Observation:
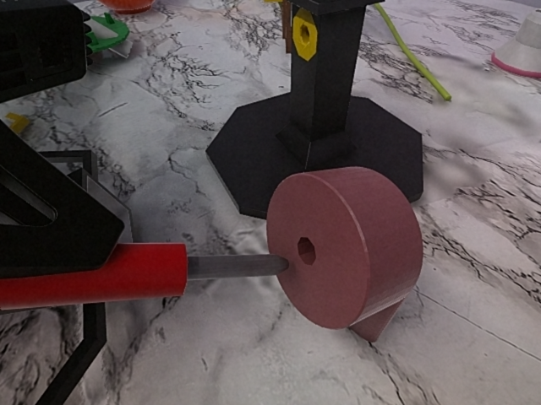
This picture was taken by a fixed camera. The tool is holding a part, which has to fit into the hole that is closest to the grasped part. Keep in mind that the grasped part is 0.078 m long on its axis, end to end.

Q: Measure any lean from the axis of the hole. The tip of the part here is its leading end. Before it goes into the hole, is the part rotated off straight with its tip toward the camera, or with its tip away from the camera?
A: It's rotated with its tip toward the camera.

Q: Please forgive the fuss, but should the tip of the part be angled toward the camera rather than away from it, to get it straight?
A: No

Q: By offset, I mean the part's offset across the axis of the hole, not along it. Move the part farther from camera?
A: No

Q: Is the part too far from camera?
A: Yes

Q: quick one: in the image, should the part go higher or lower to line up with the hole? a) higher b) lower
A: a

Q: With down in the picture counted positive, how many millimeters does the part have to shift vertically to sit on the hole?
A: -2.4 mm

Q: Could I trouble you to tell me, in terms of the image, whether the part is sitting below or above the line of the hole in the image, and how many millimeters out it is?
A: Below, 2.4 mm

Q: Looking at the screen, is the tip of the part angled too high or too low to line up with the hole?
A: Too low

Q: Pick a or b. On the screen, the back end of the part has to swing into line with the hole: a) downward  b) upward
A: a
